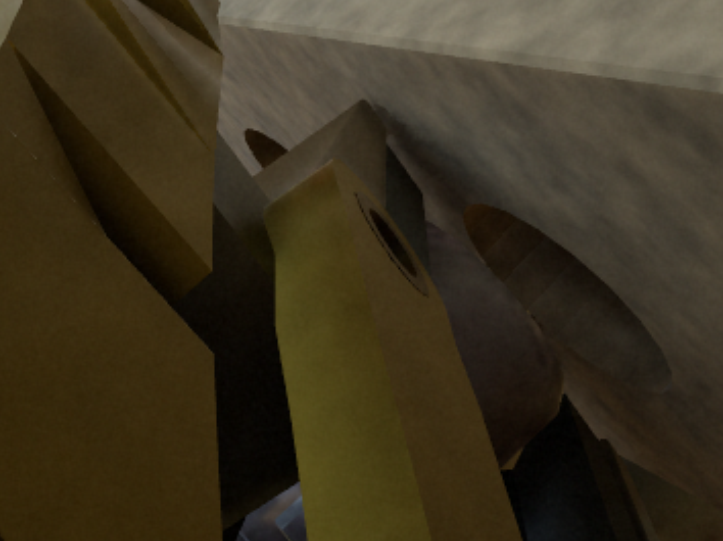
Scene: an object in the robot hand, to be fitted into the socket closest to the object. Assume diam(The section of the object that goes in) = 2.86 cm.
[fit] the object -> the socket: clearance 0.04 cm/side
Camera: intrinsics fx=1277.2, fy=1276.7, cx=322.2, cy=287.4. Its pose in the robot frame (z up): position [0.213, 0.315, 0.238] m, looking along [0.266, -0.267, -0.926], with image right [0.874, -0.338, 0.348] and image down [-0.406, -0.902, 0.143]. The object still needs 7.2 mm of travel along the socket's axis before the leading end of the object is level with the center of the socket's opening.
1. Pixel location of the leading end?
[477, 305]

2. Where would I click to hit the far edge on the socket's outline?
[539, 321]

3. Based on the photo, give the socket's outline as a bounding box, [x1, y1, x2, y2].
[464, 204, 671, 392]

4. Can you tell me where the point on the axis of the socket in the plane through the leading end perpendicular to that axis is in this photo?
[520, 346]

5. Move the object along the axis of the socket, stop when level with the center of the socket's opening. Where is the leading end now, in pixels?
[521, 259]

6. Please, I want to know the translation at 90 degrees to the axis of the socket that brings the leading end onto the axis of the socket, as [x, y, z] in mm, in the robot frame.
[2.2, -5.5, 2.5]

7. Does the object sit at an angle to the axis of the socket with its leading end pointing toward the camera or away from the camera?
Away

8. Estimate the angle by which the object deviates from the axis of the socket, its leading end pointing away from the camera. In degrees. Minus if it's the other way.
3

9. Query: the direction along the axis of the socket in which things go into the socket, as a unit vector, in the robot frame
[0.93, 0.37, 0.00]

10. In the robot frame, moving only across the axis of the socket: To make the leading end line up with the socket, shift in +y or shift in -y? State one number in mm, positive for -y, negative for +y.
5.5

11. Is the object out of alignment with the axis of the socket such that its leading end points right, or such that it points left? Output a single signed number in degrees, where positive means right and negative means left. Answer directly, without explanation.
4

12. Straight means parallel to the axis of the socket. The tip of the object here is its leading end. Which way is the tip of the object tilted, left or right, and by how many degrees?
Right, 4 degrees
